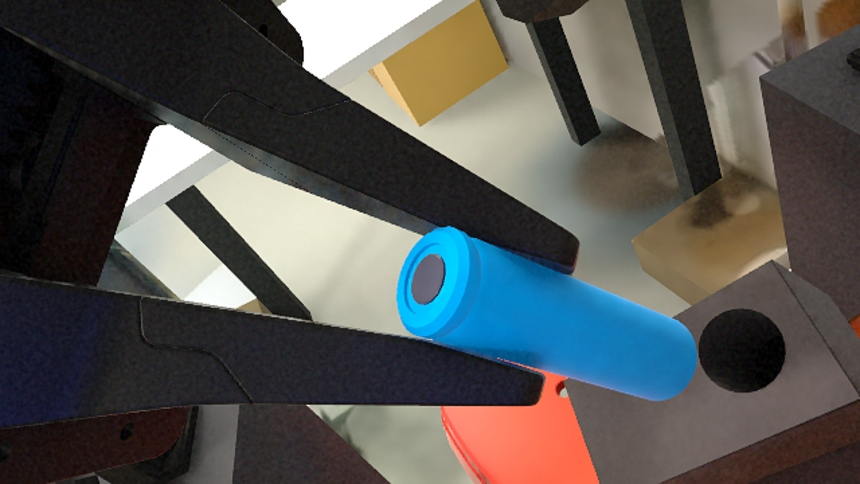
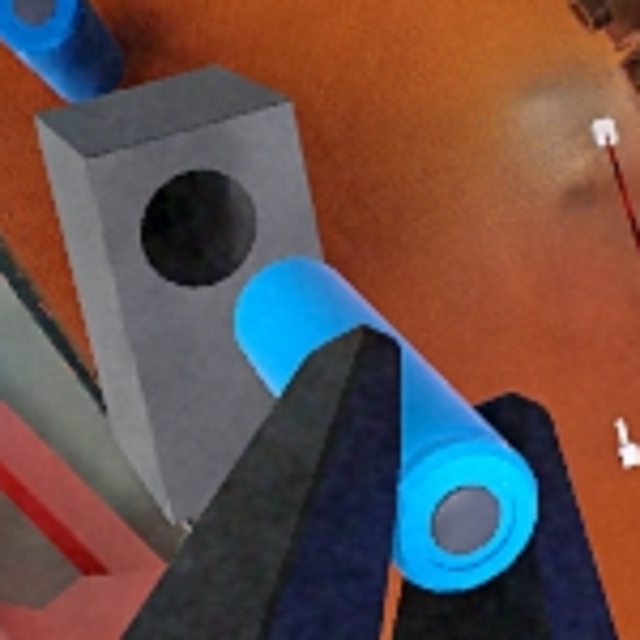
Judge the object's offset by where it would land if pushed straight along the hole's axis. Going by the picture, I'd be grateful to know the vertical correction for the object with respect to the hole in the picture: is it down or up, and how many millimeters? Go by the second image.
Up, 5 mm
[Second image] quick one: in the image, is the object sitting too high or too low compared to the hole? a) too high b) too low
b
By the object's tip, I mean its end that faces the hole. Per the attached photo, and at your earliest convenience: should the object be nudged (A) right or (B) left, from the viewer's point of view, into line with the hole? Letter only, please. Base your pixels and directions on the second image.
B
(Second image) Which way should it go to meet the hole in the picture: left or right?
Left
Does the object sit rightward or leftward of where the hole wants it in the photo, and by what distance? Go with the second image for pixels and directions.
Rightward, 4 mm
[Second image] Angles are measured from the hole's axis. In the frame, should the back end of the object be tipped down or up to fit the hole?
up
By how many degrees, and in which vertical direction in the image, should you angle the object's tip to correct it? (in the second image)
3° down
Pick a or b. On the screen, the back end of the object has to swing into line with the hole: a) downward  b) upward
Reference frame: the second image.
b
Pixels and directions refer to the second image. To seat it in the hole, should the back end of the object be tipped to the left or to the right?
right
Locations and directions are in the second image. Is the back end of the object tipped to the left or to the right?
left
